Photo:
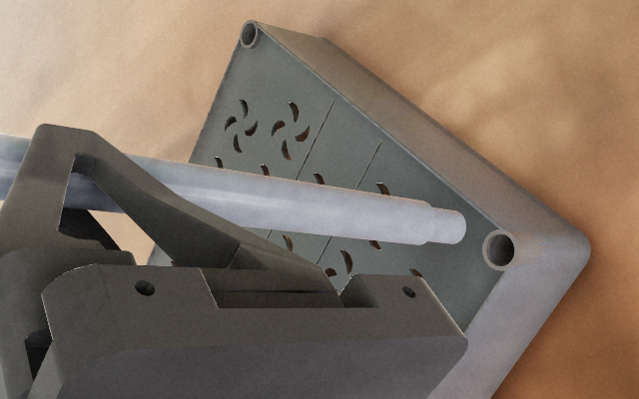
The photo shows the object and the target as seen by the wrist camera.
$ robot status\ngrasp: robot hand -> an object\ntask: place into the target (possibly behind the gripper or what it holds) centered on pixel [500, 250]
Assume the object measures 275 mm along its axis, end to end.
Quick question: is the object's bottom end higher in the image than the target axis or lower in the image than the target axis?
higher
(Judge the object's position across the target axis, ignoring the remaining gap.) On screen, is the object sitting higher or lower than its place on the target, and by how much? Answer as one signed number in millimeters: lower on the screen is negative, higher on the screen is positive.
+8.5 mm
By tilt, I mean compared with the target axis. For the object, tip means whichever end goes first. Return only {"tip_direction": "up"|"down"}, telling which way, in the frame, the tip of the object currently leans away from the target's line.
{"tip_direction": "down"}
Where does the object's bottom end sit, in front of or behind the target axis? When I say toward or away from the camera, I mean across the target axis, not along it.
behind
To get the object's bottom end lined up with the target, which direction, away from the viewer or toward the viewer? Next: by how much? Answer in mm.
1.7 mm toward
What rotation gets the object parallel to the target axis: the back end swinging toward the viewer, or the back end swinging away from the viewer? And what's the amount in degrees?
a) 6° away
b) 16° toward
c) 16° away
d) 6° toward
d
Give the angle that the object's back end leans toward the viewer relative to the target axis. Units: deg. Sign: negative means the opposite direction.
-6
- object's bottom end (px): (453, 227)
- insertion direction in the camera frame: [0.72, 0.04, 0.69]
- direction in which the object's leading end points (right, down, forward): [0.79, 0.11, 0.61]
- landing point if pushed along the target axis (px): (496, 228)
